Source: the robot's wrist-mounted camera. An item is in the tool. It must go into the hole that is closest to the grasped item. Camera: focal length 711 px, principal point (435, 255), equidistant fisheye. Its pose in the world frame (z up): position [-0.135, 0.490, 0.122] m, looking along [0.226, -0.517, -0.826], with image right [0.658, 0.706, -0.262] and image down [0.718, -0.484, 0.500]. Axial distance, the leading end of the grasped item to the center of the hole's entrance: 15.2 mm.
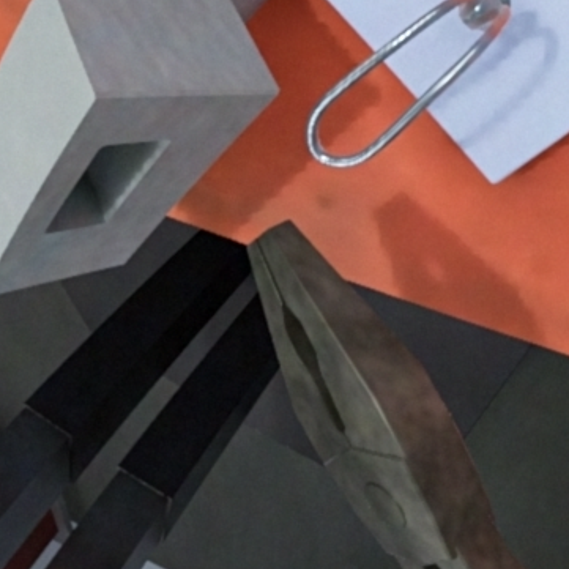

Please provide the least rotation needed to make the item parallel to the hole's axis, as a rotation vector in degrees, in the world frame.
[-3, -7, 6]
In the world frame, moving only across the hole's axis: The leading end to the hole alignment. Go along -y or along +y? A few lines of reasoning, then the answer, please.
Move right ≈ -18.8 mm, along [0.29, 0.67, -0.68]
Move farther from the camera ≈ -6.5 mm, along [0.27, -0.74, -0.62]
y: -18.8 × 0.67 + -6.5 × -0.74 = -7.8 mm
Answer: -y
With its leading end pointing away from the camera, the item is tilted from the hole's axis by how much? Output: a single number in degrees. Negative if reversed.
-10
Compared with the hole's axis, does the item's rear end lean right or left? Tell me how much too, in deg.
Right, 1 degree
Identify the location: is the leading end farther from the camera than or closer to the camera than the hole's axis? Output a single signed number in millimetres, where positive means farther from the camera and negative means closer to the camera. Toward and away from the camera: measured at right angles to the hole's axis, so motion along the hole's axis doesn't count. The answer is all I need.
6.5
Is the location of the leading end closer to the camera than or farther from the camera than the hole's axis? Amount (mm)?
Farther, 6.5 mm
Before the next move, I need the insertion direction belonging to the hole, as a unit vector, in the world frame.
[-0.92, 0.00, -0.40]
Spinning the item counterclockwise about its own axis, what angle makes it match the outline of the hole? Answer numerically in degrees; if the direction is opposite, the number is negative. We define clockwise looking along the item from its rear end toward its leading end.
-18
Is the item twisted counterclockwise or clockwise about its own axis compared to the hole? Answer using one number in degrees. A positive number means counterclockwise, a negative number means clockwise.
18
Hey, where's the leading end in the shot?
(267, 232)
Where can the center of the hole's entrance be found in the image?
(104, 188)
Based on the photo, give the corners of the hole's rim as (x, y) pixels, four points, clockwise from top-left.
(101, 145), (173, 139), (106, 222), (42, 235)
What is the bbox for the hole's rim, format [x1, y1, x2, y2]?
[42, 139, 173, 235]
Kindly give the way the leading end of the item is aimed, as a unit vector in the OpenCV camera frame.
[-0.47, -0.88, -0.05]
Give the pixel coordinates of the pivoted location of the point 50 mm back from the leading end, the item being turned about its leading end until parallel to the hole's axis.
(437, 530)
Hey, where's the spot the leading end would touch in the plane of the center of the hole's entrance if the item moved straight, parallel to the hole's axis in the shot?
(223, 147)
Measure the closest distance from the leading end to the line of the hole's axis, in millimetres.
19.9 mm
